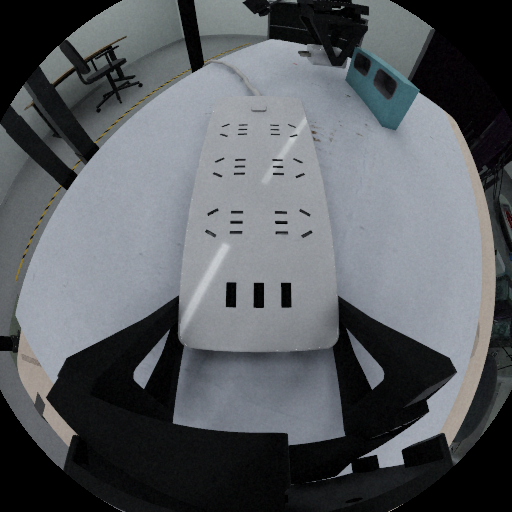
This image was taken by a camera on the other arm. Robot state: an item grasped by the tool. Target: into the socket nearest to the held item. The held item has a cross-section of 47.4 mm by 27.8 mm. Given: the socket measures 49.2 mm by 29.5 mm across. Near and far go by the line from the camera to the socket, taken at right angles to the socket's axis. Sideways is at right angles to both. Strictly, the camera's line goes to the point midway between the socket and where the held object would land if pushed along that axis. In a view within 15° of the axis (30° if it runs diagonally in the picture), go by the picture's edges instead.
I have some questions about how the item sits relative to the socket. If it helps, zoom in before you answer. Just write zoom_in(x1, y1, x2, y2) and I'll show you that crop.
zoom_in(280, 10, 380, 110)
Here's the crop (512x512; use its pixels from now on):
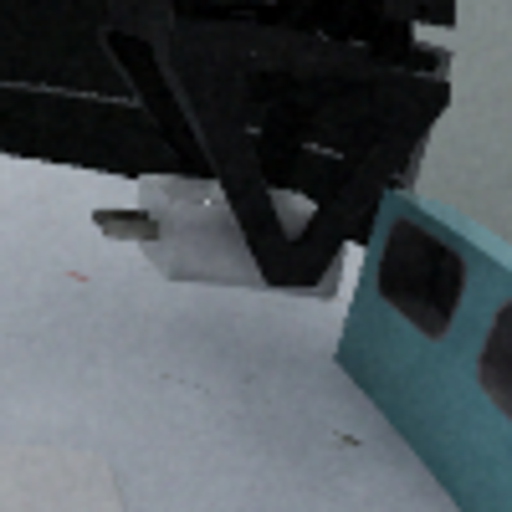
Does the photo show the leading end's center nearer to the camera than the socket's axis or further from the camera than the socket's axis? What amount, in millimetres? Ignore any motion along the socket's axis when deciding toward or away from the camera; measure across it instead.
Unclear from this view: somewhere between 2.0 mm nearer and 11.0 mm further. A closer look or another angle would help.
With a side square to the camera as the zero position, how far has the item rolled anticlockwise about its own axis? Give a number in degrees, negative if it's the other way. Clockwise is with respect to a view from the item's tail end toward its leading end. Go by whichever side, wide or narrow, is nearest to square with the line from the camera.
-14
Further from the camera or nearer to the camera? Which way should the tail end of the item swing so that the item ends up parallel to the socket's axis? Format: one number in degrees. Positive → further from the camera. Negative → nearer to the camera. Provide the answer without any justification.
-3
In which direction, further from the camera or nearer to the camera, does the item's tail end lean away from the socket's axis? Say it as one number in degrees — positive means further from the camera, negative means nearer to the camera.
3
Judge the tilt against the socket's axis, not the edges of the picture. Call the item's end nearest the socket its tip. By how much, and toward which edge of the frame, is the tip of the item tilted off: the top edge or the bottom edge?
4° toward the top edge
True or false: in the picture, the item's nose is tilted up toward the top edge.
True
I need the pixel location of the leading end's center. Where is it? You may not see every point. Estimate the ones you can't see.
(317,245)
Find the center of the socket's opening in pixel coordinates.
(417,276)
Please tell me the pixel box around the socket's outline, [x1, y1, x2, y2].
[373, 213, 469, 346]
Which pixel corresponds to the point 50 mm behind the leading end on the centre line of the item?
(148,224)
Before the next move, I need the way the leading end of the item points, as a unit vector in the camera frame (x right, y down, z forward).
[1.00, -0.05, -0.07]
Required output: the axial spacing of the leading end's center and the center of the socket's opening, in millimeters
30.8 mm
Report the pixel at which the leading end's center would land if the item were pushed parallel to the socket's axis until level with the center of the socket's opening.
(410,270)
